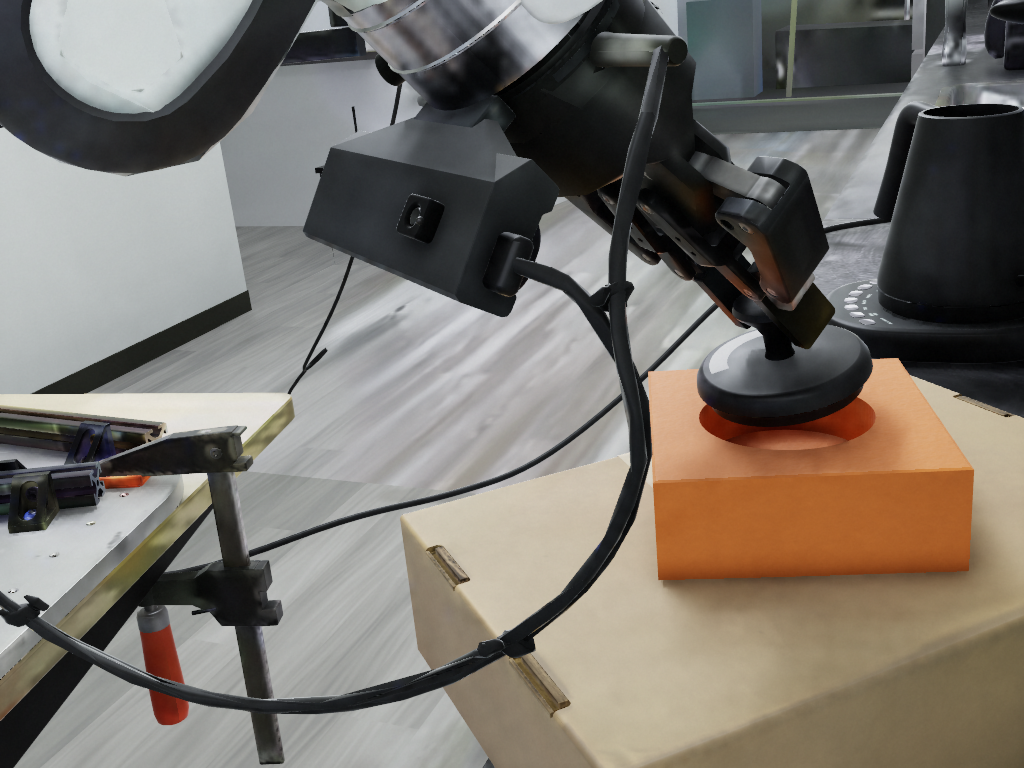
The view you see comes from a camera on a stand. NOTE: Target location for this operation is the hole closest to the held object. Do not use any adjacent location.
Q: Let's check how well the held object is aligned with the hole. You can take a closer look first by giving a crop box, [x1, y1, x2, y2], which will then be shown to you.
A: [600, 210, 940, 550]
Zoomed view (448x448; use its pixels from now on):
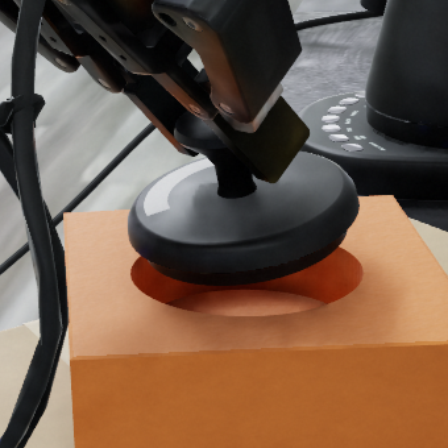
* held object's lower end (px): [244, 235]
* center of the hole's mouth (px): [244, 270]
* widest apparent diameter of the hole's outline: 232 px
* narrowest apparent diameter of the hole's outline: 86 px
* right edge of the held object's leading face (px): [347, 222]
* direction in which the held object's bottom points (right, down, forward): [0.24, 0.88, 0.41]
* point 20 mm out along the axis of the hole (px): [244, 214]
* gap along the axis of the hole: 12.4 mm
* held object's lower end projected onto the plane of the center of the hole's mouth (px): [244, 269]

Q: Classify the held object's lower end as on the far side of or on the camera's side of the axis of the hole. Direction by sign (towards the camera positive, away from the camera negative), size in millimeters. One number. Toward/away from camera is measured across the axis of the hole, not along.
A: -0.8

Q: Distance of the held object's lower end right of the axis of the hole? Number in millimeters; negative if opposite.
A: 0.0

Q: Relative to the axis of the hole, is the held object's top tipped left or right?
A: left

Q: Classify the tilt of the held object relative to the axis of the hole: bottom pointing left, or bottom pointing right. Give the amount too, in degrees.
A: 7 deg right

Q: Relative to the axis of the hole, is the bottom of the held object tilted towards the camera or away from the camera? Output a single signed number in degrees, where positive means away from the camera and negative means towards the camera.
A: 7

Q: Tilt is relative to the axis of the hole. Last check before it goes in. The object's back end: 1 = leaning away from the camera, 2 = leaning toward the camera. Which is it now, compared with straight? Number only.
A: 2
